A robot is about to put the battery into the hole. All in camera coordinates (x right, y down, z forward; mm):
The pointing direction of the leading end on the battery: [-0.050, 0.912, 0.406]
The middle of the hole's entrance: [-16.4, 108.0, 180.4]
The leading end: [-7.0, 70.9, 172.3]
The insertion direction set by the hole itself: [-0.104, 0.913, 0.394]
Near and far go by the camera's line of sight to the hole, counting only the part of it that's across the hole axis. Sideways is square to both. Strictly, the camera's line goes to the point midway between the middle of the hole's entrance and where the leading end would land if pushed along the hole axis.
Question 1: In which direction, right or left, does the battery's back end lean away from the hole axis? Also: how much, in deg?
3° left
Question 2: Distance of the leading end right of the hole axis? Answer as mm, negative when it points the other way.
5.2
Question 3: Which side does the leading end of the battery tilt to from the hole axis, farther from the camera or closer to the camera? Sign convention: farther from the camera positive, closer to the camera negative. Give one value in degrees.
1
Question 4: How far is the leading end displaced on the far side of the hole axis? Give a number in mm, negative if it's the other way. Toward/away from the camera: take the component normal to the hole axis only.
7.4
